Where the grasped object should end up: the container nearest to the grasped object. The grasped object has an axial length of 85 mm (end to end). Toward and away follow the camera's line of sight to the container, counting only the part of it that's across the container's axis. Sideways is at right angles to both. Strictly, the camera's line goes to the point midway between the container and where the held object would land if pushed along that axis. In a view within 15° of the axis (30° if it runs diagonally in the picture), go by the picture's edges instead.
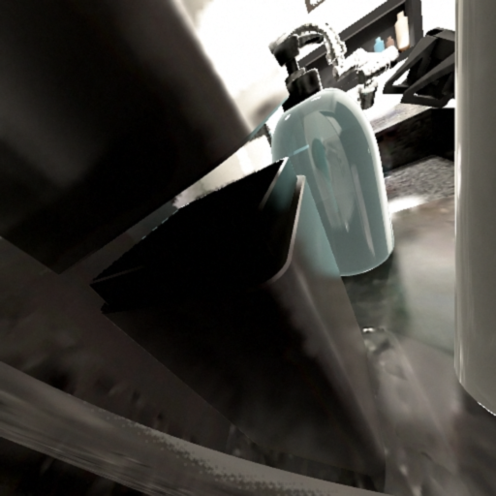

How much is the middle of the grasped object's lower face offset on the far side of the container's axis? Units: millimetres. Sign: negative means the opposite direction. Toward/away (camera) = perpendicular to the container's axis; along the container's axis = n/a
-3.6
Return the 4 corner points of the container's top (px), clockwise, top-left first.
[82, 286], [183, 205], [289, 155], [245, 238]
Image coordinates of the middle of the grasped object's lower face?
[184, 178]
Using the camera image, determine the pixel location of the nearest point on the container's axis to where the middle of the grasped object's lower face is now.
[177, 182]
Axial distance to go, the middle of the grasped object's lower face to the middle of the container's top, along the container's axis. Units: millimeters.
11.9 mm
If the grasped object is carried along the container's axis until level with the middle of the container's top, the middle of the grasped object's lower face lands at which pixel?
[205, 211]
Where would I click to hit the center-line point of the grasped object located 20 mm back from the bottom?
[133, 115]
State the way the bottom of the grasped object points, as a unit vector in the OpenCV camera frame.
[0.55, 0.71, 0.44]
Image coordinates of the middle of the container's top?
[198, 213]
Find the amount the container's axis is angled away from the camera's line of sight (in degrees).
80
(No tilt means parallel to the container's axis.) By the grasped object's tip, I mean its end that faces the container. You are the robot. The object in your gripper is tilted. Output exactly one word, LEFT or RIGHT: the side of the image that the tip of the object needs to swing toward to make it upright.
LEFT
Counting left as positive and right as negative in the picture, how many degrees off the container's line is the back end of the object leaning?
7°
